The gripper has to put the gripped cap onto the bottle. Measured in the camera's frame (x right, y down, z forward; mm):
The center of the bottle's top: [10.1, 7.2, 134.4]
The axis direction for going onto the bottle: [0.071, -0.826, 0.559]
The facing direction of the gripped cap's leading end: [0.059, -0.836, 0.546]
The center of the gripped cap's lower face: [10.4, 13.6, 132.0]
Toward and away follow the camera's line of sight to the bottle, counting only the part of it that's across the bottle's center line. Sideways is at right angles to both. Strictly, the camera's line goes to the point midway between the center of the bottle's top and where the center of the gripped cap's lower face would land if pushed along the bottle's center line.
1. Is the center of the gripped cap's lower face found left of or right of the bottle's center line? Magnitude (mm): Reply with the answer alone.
Right, 0.7 mm
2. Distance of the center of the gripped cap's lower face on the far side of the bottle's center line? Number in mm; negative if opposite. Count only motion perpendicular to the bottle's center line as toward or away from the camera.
1.7
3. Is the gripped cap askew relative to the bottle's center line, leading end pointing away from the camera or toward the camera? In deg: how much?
Toward, 1.0°
